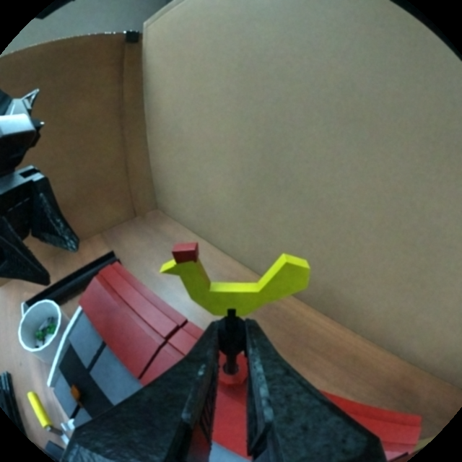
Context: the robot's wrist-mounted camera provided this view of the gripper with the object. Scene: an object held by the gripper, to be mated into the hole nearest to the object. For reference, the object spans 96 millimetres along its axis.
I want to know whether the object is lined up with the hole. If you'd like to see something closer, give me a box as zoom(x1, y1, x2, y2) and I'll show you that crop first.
zoom(180, 320, 280, 420)
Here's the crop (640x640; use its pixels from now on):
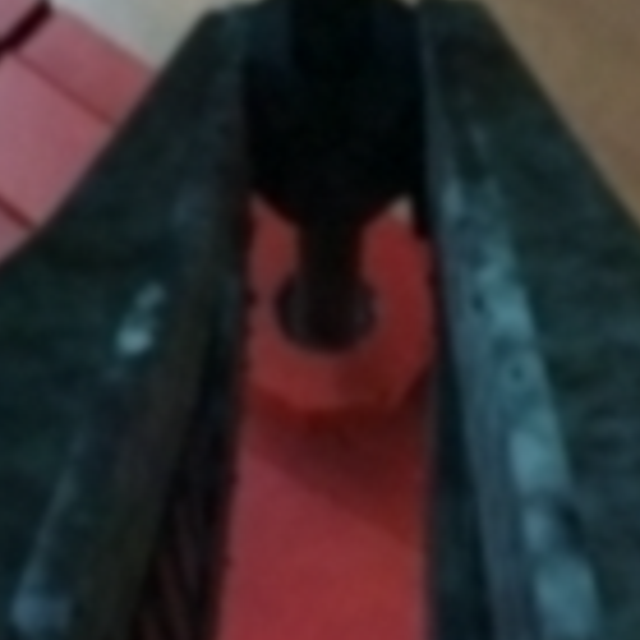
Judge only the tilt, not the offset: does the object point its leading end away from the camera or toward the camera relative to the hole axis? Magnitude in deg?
Toward, 8 degrees
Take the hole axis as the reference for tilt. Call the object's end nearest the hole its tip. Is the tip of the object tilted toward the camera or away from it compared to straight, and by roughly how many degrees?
Toward the camera, 8°
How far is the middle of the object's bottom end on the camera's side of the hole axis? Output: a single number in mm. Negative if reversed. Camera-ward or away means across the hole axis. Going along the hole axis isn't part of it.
4.4
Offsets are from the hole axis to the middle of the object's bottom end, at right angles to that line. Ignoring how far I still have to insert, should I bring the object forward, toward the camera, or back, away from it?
I should bring it back.
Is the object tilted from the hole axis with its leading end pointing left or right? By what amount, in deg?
Right, 1 degree
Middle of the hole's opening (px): [325, 307]
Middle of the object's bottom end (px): [328, 341]
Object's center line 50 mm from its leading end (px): [330, 81]
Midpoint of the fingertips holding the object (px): [331, 71]
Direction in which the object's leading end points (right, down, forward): [0.00, 0.89, 0.45]
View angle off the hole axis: 16 degrees
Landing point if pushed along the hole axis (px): [328, 346]
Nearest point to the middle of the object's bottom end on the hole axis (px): [325, 301]
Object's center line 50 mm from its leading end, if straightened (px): [342, 165]
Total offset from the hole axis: 4.5 mm
